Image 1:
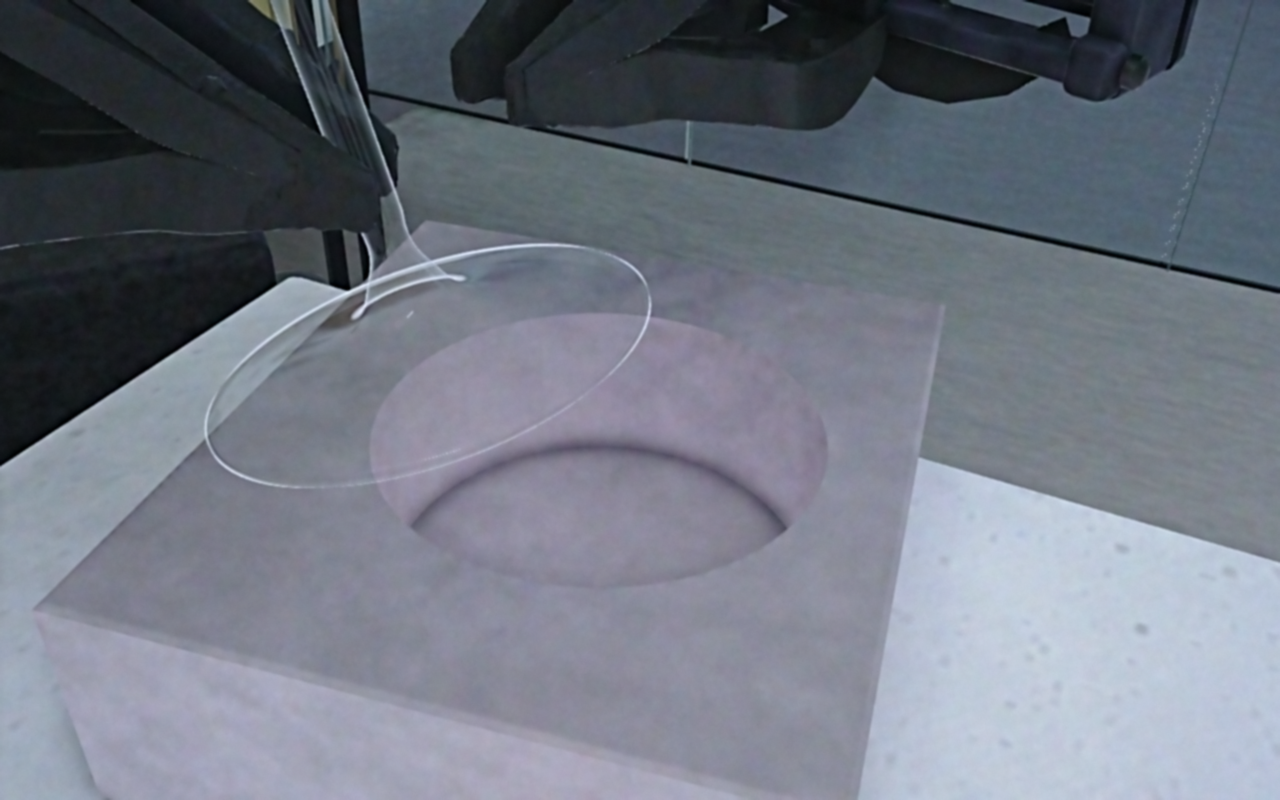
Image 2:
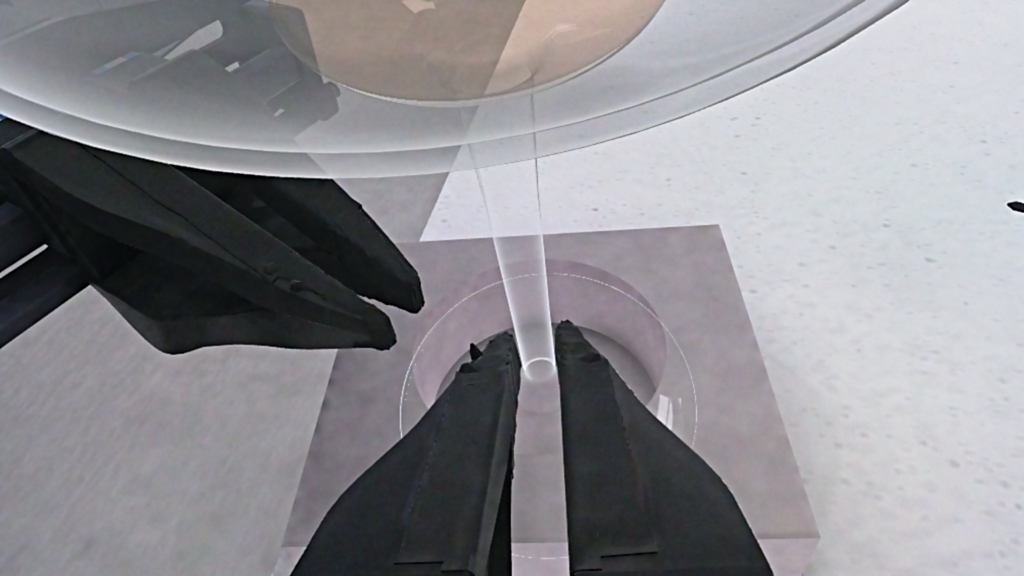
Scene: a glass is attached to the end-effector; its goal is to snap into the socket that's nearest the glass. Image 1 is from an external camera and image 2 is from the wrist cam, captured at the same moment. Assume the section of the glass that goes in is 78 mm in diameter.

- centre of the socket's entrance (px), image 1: (600, 429)
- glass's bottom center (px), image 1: (431, 357)
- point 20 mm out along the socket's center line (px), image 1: (601, 330)
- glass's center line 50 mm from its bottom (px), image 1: (325, 76)
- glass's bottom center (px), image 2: (545, 402)
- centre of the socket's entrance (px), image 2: (537, 343)
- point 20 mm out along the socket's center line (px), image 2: (532, 298)
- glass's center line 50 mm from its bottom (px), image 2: (533, 316)
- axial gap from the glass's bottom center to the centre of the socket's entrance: 10 mm
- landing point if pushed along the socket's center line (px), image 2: (547, 424)
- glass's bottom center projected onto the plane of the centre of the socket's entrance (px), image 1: (436, 406)
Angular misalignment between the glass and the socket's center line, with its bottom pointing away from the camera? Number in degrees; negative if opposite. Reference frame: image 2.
16
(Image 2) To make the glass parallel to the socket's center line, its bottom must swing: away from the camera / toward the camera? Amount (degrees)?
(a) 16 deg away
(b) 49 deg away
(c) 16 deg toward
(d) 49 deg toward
c
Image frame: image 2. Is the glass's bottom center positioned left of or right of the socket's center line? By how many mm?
right, 1 mm
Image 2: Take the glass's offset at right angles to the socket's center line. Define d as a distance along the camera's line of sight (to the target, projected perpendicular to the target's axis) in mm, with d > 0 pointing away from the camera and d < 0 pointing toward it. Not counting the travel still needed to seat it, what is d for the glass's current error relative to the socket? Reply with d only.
-30
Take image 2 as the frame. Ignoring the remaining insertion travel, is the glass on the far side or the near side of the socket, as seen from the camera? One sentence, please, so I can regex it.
It is on the near side.
